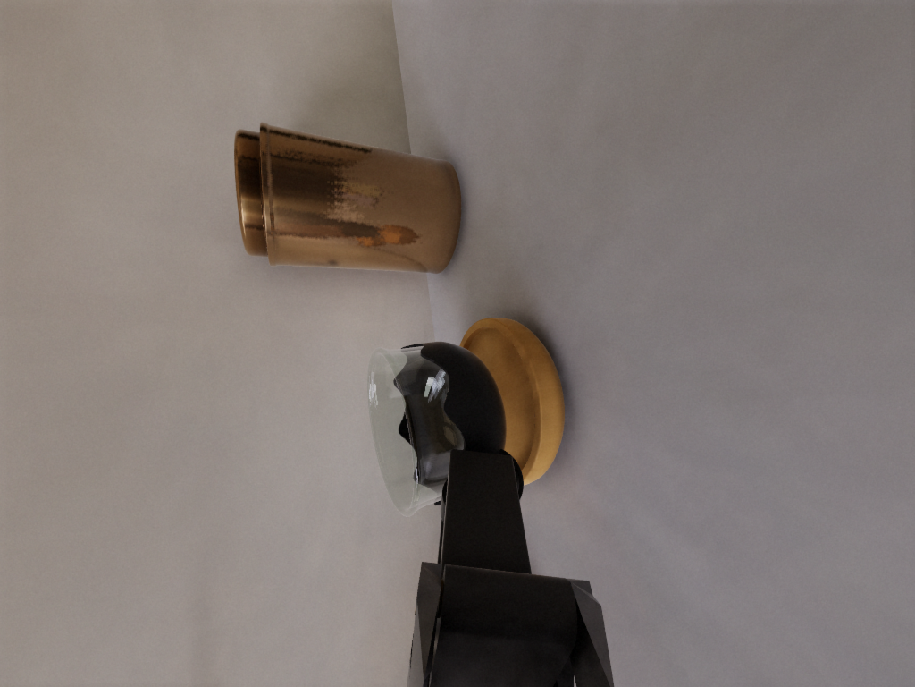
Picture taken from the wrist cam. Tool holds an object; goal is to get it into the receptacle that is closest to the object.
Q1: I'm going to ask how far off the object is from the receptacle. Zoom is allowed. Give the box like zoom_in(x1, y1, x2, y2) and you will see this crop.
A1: zoom_in(320, 240, 660, 580)
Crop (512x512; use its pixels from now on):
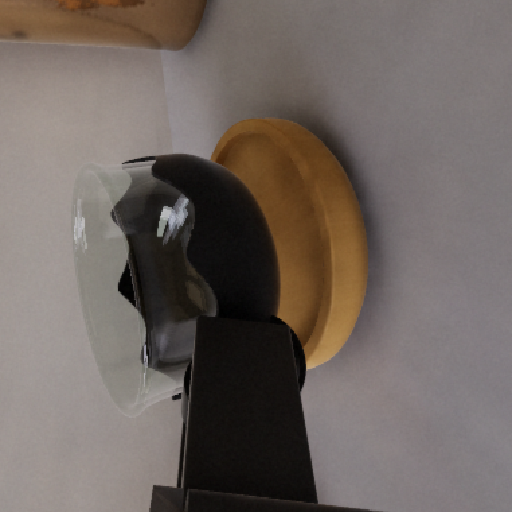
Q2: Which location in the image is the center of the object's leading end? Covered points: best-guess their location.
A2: (236, 254)
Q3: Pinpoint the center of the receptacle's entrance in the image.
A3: (252, 243)
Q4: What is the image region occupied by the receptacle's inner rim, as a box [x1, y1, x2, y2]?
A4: [205, 131, 322, 361]
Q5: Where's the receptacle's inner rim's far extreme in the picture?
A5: (206, 250)
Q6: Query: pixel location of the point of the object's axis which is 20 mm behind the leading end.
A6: (183, 266)
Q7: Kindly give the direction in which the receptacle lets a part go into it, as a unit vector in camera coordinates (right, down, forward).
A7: [0.90, -0.05, 0.43]
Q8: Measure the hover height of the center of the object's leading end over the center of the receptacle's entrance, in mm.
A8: 12.2
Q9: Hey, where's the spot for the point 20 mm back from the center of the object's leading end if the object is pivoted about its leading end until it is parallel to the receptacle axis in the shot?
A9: (183, 262)
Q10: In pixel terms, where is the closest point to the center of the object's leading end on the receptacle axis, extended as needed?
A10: (223, 247)
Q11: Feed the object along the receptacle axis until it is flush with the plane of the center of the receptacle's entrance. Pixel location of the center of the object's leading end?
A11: (266, 250)
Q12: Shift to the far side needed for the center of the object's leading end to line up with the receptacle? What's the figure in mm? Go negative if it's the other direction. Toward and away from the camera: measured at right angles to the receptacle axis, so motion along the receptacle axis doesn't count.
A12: 9.3
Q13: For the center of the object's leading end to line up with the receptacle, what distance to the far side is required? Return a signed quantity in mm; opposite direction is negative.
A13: 9.3
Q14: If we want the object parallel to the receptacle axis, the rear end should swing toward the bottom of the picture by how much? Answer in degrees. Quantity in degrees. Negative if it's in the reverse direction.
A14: -4.2
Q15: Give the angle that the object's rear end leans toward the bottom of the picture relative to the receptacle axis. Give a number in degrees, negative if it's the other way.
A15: 4.2
